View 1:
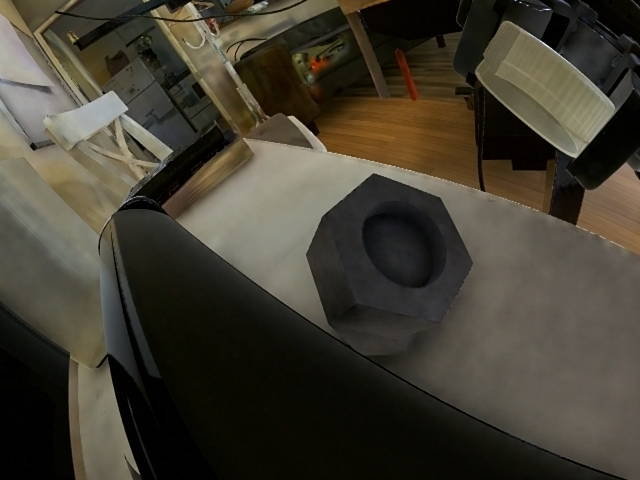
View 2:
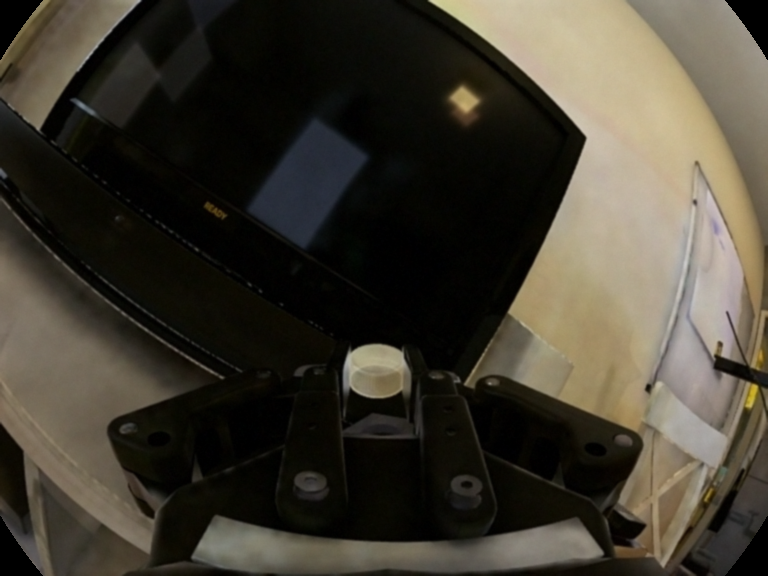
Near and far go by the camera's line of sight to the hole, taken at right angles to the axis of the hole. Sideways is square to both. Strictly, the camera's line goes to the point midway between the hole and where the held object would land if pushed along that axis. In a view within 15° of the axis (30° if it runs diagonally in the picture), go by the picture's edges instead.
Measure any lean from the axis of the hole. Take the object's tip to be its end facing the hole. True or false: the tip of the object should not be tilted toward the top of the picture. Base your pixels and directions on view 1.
False

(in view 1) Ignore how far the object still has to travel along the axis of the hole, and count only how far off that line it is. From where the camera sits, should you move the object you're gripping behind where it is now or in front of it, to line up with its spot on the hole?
In front
